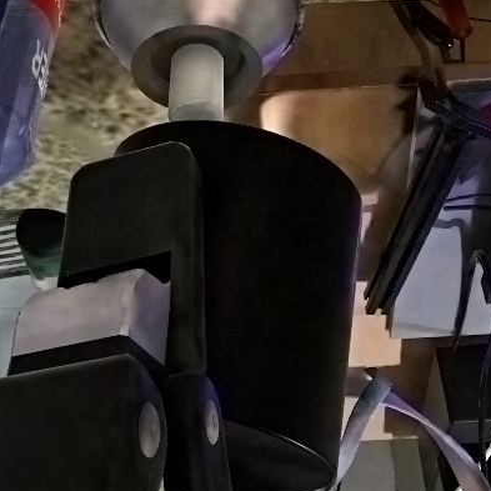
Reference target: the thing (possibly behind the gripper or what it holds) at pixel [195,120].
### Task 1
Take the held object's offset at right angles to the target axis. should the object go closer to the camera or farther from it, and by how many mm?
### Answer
closer to the camera, 1.9 mm

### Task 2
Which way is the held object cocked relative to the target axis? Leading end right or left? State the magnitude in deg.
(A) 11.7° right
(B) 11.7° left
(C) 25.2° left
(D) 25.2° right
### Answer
A

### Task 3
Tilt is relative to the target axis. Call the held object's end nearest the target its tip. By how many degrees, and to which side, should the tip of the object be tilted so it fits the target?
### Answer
11.7° to the left

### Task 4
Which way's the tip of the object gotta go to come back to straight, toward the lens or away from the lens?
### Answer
Away

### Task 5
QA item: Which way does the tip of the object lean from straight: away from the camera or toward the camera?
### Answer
The tip leans 2.8° toward the camera.

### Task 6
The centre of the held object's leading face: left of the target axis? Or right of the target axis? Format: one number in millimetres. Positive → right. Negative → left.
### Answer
8.4

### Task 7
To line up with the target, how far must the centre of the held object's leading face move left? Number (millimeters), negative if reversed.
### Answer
8.4
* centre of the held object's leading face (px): x=235, y=195
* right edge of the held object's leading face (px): x=361, y=218
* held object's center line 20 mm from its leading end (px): x=213, y=289
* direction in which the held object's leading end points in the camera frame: [0.18, -0.75, 0.64]
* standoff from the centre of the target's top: 17.5 mm
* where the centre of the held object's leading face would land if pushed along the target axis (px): x=234, y=126
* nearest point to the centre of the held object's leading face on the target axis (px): x=193, y=190
